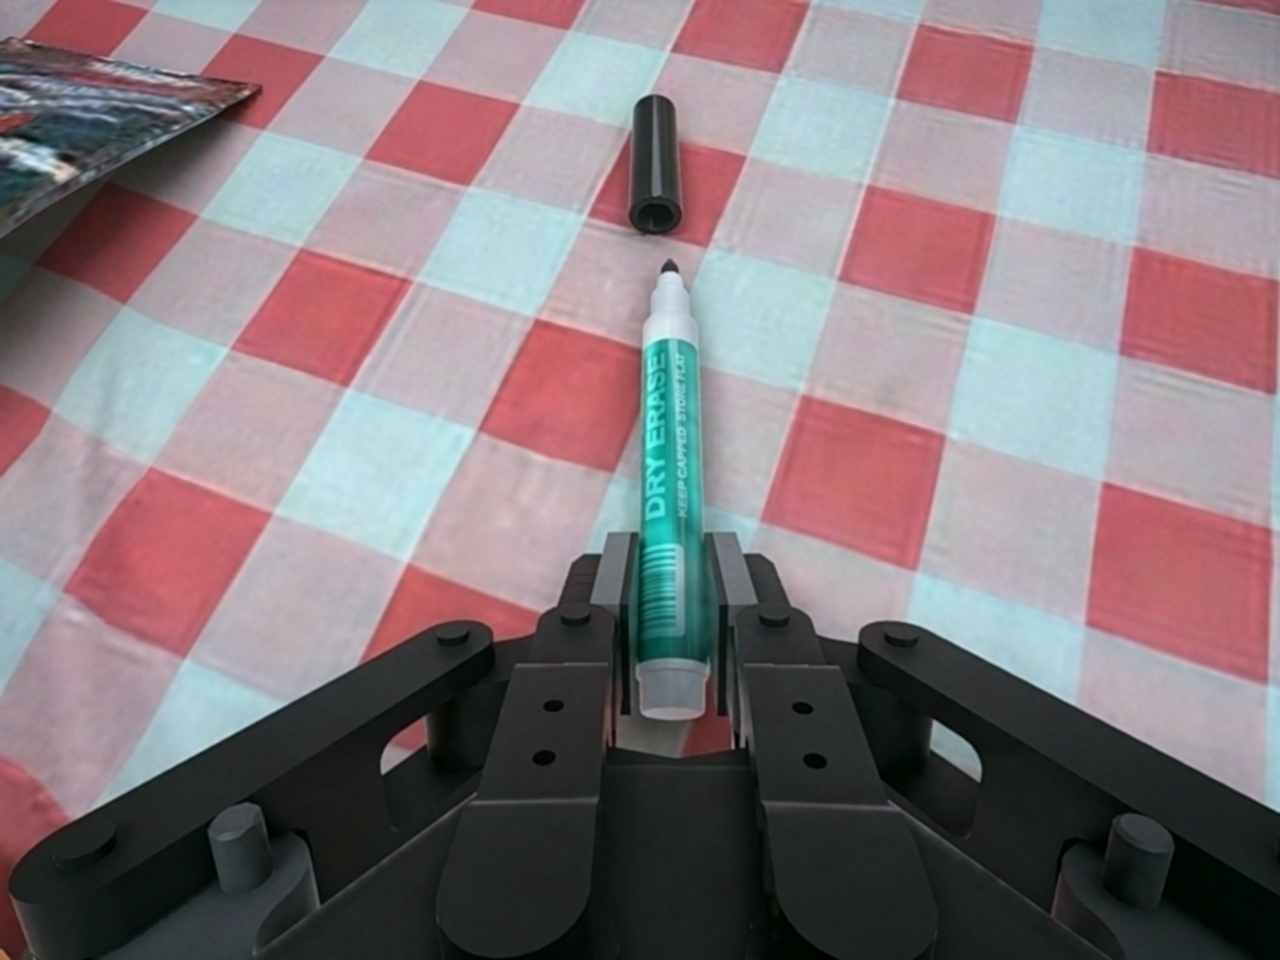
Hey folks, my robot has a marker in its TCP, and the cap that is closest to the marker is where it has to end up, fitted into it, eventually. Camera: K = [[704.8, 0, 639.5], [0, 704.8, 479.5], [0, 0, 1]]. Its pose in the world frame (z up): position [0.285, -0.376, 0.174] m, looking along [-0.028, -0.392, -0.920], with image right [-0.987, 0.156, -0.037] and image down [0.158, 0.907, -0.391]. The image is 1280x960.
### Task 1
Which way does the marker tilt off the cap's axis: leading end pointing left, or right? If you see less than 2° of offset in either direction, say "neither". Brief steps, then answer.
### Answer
Leading end at (669, 259)
50 mm back along its center line: (670, 399)
If it were straight, that would be at (672, 412)
The difference has a component of 1.9 px left
At about 3.88 px/mm, that's 1.9 / 3.88 = 0.5 mm
Its tail end leans asin(0.5 / 50) = 1° that way, so its leading end points right
So: neither
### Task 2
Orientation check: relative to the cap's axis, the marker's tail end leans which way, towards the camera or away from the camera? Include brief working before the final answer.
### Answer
Leading end at (669, 259)
50 mm back along its center line: (670, 399)
If it were straight, that would be at (672, 412)
The difference has a component of 12.0 px towards the camera
At about 1.89 px/mm, that's 12.0 / 1.89 = 6.3 mm
Its tail end leans asin(6.3 / 50) = 7° that way, so its leading end points away from the camera
So: towards
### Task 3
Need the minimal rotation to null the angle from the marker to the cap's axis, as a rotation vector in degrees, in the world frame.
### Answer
[-7, 1, 1]
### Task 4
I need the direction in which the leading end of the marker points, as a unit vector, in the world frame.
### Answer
[-0.17, -0.98, -0.13]
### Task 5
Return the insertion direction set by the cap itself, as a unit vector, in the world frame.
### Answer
[-0.16, -0.99, 0.00]
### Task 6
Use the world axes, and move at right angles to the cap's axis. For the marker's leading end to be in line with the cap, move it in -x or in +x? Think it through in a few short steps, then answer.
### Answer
Move right ≈ -4.1 mm, along [-0.99, 0.16, 0.00]
Move away from the camera ≈ 2.3 mm, along [0.00, 0.00, -1.00]
x: -4.1 × -0.99 + 2.3 × 0.0 = 4.1 mm
So: +x
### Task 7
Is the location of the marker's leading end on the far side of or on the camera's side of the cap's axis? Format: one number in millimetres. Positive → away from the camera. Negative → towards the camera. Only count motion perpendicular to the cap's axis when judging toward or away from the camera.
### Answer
-2.3
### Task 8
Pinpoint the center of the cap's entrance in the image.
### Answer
(655, 216)
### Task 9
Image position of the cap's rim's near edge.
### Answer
(655, 203)
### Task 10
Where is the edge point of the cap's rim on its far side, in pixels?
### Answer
(655, 229)
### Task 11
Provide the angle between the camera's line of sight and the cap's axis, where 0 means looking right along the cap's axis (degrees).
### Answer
47
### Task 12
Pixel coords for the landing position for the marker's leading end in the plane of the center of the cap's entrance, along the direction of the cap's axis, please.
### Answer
(668, 210)
